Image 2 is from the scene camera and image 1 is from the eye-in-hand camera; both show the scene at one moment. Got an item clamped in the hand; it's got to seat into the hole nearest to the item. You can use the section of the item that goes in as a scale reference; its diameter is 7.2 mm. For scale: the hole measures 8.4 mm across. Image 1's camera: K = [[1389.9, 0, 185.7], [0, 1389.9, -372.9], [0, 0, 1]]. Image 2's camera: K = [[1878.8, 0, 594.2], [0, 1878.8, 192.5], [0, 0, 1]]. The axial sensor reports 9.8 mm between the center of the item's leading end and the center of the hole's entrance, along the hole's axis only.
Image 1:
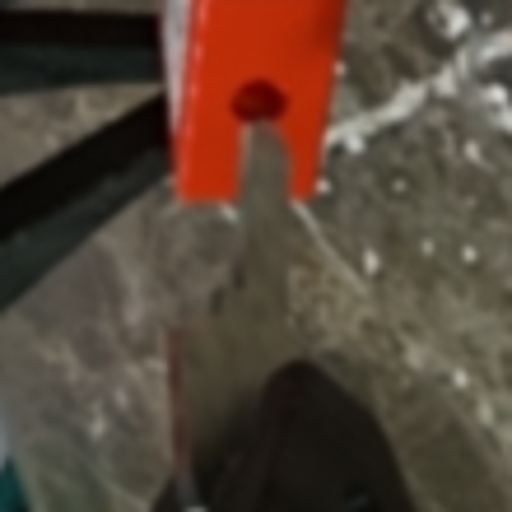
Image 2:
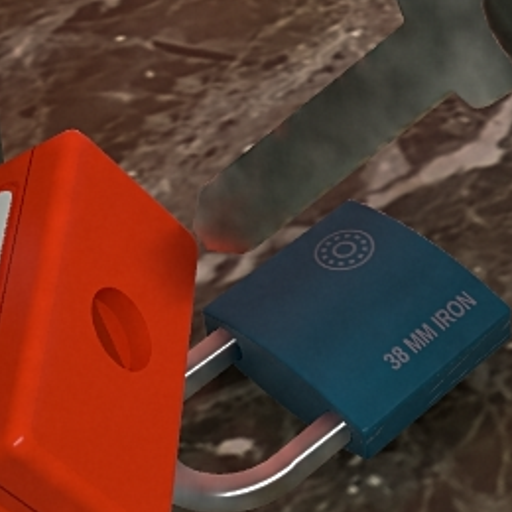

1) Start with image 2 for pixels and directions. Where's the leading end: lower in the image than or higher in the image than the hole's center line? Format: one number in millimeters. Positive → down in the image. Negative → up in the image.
-4.3
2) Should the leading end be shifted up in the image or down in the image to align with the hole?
down
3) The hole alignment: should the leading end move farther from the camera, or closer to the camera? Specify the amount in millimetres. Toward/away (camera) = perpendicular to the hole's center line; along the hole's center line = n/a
closer, 3.6 mm
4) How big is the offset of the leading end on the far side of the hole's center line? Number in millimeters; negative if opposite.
3.6
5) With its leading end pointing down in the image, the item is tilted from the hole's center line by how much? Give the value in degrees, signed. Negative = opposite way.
11.2
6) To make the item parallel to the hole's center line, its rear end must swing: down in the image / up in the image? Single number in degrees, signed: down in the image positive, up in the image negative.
11.2
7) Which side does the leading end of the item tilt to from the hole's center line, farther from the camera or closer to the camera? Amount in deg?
farther, 2.7 degrees
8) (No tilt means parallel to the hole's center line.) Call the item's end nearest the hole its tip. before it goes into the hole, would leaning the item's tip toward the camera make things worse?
no
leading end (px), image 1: (267, 128)
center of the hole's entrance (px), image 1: (260, 102)
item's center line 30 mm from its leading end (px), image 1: (258, 323)
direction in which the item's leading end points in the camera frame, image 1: [0.09, -0.36, 0.93]
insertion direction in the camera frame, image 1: [-0.09, -0.45, 0.89]
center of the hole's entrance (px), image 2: (121, 329)
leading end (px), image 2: (204, 237)
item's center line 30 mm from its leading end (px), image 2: (442, 46)
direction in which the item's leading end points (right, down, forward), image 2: [-0.75, 0.56, 0.35]
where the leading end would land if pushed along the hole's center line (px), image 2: (120, 278)
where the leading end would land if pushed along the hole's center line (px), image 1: (256, 71)
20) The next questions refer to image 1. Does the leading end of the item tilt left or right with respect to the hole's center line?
right
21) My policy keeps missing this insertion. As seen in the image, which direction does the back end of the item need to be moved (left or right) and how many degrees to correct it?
Right, 9.0 degrees
